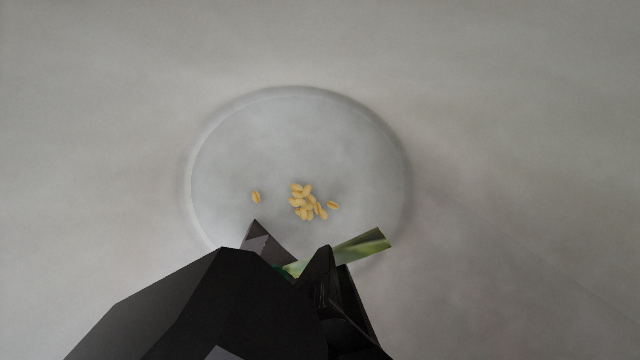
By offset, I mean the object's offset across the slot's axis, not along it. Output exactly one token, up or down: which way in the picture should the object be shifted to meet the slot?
down
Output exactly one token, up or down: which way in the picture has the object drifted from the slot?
up
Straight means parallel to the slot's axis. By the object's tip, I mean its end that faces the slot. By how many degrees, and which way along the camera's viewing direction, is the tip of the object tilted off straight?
3° toward the camera
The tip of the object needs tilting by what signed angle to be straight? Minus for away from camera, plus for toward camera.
-3°
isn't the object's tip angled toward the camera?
yes
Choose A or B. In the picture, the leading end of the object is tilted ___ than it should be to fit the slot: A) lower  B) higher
A
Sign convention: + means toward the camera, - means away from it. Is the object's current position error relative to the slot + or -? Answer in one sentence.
The error is -.
